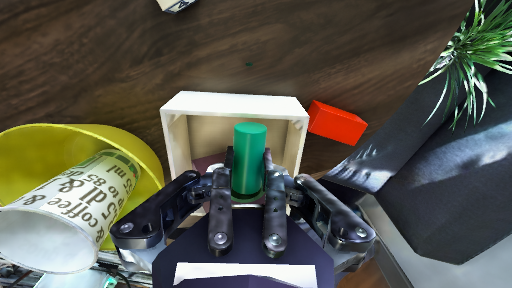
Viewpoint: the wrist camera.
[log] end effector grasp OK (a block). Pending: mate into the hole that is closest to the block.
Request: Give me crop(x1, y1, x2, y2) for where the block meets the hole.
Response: crop(190, 110, 290, 210)
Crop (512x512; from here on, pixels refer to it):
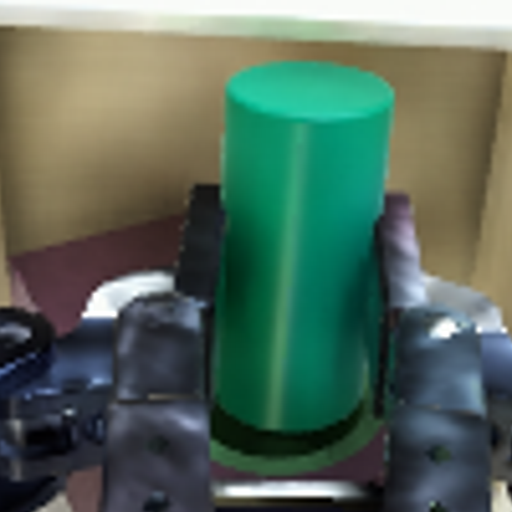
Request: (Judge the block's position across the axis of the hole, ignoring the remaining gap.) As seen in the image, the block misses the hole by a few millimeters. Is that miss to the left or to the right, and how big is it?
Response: To the right, 1.9 mm
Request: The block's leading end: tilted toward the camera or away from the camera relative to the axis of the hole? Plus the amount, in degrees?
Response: toward, 5°
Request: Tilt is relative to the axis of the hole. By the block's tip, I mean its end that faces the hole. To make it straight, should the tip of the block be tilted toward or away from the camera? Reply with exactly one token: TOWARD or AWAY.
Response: AWAY
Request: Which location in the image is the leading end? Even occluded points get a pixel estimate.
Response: (288, 387)
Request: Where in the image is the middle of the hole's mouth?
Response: (278, 394)
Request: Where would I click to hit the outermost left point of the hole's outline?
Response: (189, 391)
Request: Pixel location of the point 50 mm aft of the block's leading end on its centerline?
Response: (300, 145)
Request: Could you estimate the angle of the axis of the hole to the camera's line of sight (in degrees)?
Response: 49°
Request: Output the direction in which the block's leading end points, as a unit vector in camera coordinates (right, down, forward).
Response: [-0.06, 0.91, 0.40]
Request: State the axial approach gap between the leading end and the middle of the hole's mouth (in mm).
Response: 1.6 mm
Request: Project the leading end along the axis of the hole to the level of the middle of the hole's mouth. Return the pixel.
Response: (288, 394)
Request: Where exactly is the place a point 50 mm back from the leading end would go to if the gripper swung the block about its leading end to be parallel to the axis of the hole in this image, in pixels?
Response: (299, 157)
